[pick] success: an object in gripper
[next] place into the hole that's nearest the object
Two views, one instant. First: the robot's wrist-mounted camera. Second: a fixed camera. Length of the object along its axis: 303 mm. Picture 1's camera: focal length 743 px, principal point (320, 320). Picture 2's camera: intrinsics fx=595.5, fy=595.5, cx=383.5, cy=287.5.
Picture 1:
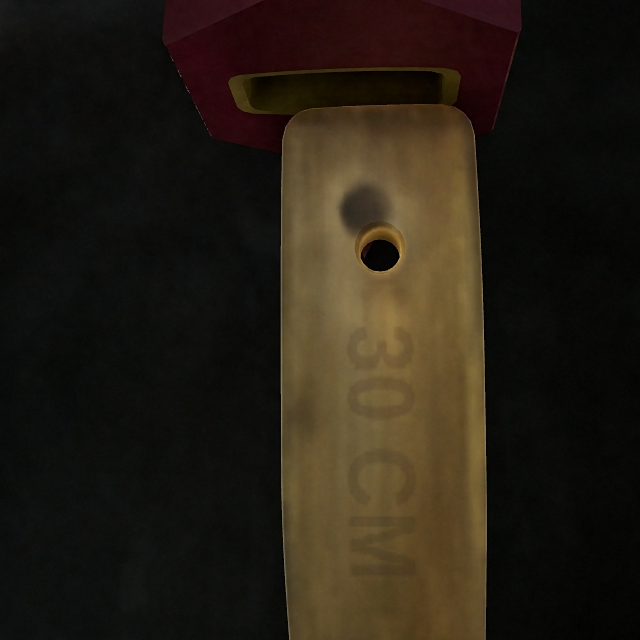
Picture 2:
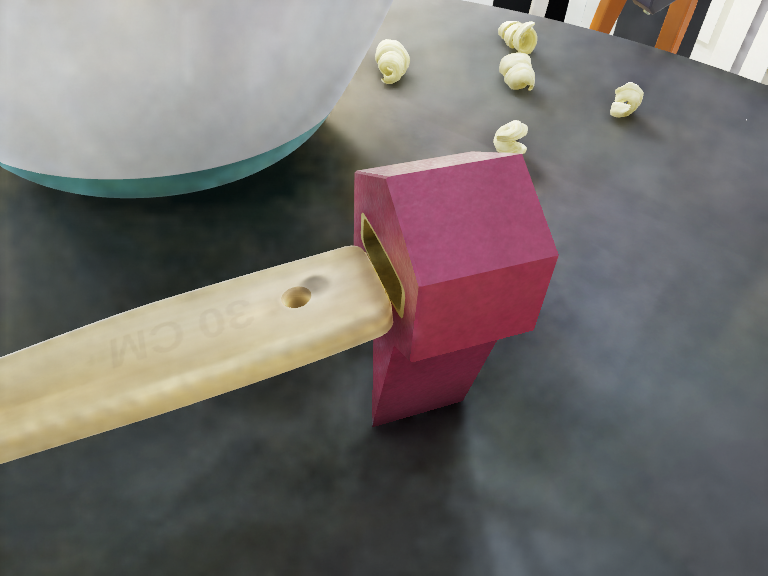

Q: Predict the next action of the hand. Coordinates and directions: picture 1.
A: Tilt the object's tail end 7° nearer to the camera, pivoting on its leading end. Move the object 4.3 mm to the left and 2.1 mm nearer to the camera. Then slide it straight in.
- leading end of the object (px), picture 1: (376, 113)
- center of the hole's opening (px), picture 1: (344, 92)
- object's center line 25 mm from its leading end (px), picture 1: (378, 296)
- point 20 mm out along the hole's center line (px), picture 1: (341, 235)
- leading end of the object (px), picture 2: (379, 284)
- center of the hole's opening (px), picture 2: (381, 263)
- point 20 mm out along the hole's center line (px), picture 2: (298, 281)
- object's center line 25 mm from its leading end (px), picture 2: (275, 317)
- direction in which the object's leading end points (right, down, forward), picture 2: [0.93, -0.30, 0.20]
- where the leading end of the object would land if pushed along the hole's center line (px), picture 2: (386, 282)
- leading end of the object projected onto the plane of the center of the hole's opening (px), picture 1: (376, 100)
